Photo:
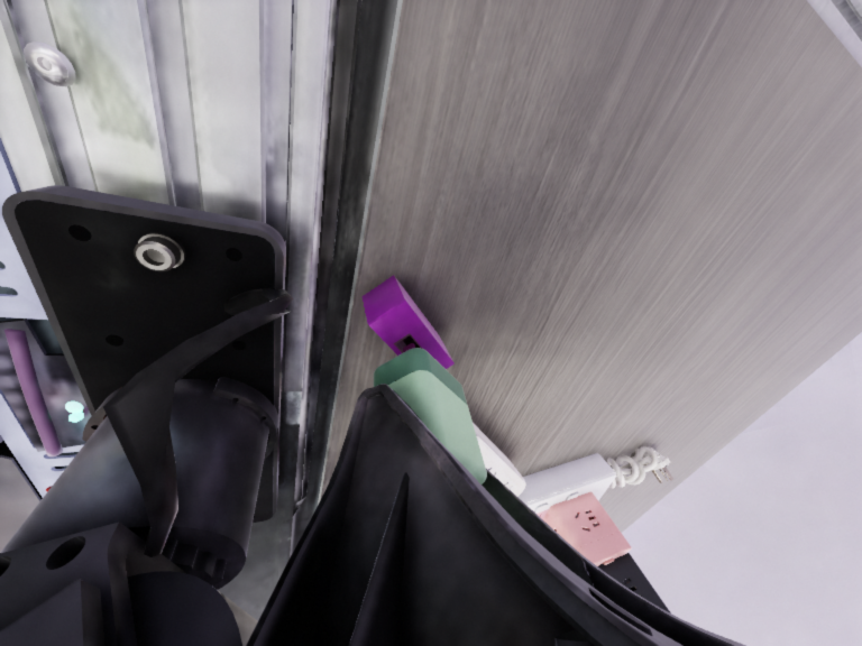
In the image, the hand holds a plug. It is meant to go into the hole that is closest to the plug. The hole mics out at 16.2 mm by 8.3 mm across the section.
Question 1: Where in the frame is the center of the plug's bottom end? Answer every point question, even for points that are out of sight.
[415, 352]

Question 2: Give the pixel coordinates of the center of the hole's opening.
[411, 349]

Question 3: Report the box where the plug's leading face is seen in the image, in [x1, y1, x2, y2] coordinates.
[402, 342, 428, 362]

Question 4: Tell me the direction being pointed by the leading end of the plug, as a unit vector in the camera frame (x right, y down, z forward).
[-0.16, -0.66, 0.74]

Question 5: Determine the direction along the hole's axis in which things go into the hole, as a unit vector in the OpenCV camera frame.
[-0.29, -0.54, 0.79]

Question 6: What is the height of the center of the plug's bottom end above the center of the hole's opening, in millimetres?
3.3

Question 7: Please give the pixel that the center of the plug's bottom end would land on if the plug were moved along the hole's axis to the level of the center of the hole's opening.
[414, 348]

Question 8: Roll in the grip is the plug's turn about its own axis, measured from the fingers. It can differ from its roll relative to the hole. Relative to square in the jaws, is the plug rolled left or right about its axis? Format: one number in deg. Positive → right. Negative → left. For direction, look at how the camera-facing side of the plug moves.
-1

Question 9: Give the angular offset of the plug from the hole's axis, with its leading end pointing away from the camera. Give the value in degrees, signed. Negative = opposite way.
-5

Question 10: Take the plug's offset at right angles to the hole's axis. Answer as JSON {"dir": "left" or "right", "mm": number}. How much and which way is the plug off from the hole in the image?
{"dir": "right", "mm": 1.6}

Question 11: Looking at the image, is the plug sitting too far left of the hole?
No

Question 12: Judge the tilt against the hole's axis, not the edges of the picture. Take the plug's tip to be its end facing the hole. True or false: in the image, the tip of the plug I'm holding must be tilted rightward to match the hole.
False

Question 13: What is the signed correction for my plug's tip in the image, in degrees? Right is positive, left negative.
-9°
